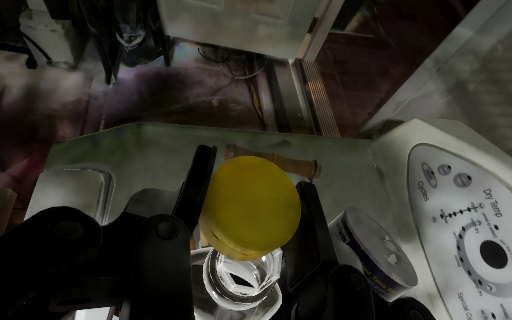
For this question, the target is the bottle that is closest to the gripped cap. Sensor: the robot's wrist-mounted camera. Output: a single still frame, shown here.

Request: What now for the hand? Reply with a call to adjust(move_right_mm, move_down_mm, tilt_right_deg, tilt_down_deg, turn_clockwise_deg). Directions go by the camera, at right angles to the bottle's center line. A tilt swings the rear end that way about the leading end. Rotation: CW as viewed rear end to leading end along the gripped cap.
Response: adjust(9.5, 10.3, -8, 0, 0)
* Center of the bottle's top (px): (252, 257)
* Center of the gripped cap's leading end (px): (242, 214)
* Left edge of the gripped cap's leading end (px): (197, 208)
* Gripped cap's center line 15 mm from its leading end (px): (256, 200)
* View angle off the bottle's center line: 17.5°
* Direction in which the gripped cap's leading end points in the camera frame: [-0.36, 0.48, 0.80]
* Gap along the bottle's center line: 24 mm
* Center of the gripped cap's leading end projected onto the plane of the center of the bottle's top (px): (232, 232)
